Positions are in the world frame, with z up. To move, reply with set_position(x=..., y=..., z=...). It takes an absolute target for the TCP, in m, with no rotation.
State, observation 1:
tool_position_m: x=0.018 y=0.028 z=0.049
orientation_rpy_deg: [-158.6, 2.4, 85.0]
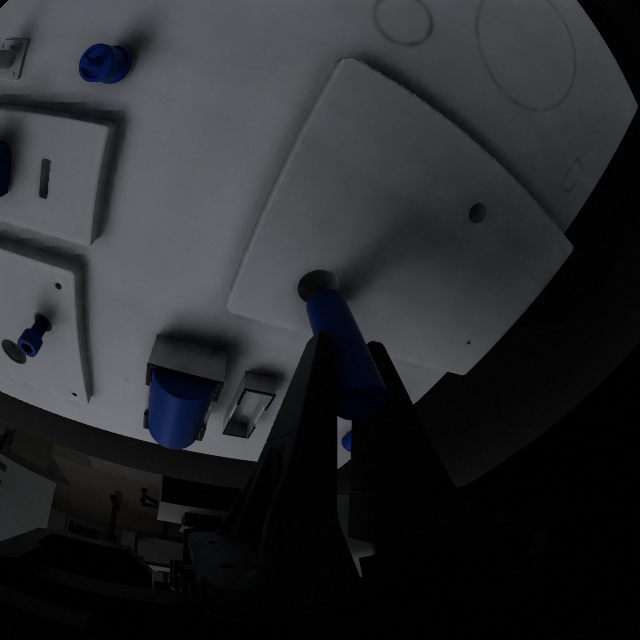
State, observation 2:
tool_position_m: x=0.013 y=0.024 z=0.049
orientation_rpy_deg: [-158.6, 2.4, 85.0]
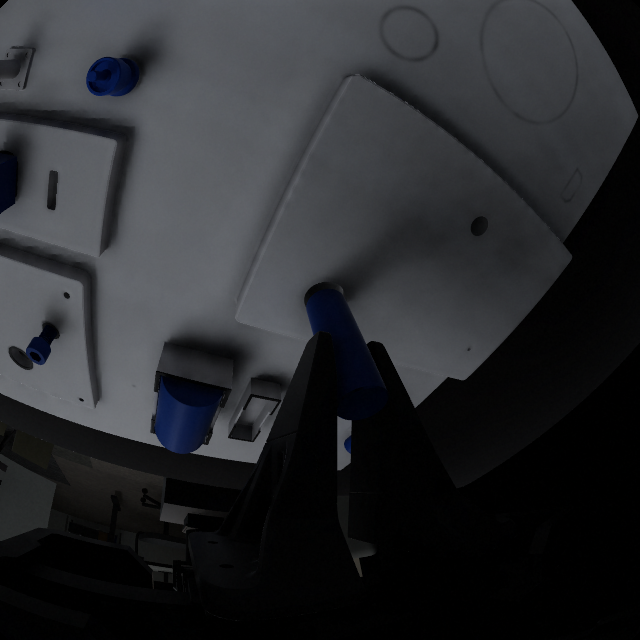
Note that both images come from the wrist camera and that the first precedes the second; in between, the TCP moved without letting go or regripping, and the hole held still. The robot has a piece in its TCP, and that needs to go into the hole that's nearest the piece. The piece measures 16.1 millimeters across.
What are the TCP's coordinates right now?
x=0.013 y=0.024 z=0.049
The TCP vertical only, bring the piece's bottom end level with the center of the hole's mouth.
set_position(x=0.013, y=0.024, z=0.044)
